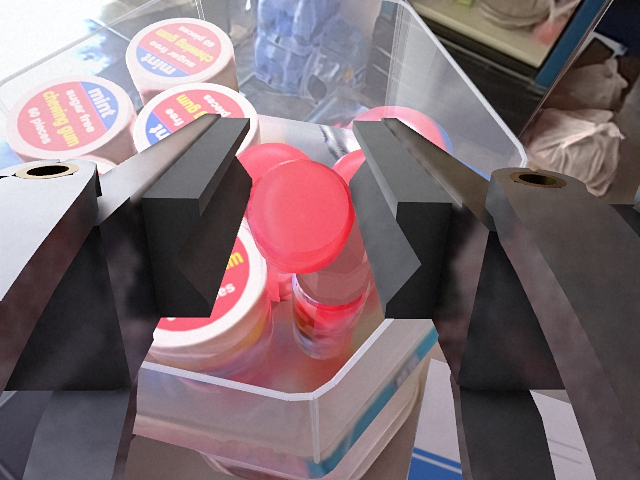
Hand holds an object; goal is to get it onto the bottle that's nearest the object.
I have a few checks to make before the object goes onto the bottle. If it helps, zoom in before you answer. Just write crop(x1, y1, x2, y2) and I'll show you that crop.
crop(190, 100, 420, 330)
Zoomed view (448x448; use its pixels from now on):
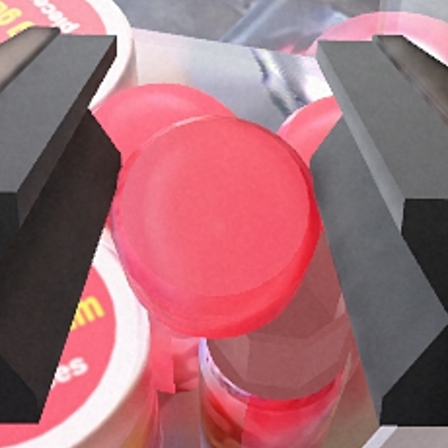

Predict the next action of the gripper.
Tilt the object's top 14° away from the camera, pivoting on its lower end. Move the object 11.9 mm right and 1.0 mm toward the camera. Then guide it straight on.
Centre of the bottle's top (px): (287, 282)
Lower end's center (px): (215, 247)
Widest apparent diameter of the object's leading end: 186 px
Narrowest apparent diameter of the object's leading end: 177 px
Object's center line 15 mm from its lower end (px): (215, 215)
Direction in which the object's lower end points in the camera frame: [-0.05, 0.26, 0.96]
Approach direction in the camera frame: [-0.05, 0.49, 0.87]
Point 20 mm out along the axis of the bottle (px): (299, 215)
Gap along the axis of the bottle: 7.3 mm
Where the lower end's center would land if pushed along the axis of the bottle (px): (214, 270)
